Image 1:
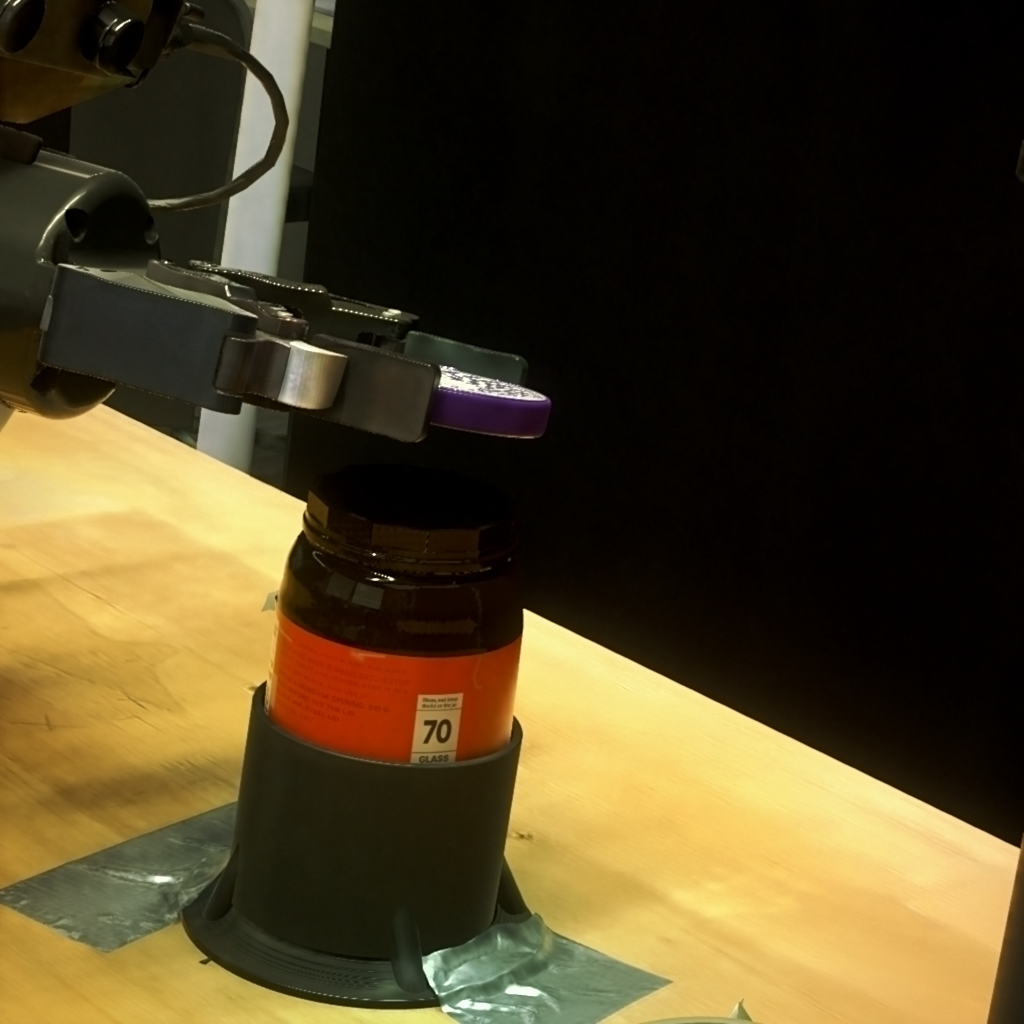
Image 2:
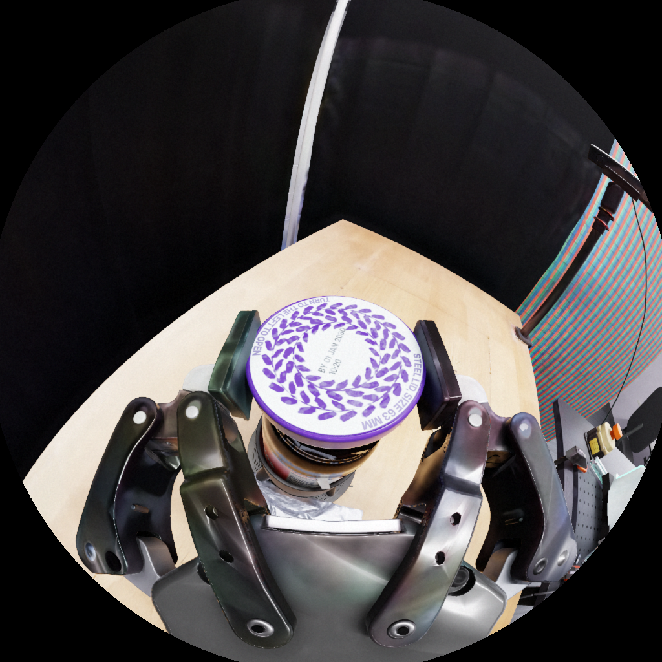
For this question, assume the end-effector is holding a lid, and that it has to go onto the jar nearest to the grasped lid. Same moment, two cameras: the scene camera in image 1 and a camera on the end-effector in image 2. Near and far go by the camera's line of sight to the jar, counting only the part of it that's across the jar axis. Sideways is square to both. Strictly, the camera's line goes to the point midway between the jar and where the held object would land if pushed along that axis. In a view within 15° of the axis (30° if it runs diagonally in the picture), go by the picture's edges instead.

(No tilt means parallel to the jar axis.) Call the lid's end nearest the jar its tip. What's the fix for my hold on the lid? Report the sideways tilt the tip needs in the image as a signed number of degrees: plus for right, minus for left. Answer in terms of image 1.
5.3°
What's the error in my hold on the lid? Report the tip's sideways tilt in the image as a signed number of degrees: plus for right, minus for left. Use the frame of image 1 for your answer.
-5.3°
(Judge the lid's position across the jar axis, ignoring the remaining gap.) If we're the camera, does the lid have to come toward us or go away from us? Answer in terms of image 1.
toward us
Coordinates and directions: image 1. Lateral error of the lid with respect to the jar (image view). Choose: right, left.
Right
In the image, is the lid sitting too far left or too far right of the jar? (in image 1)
Right
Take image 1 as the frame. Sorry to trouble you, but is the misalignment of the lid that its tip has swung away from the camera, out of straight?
No
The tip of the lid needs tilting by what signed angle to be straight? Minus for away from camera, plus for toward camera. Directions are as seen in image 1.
-9.7°
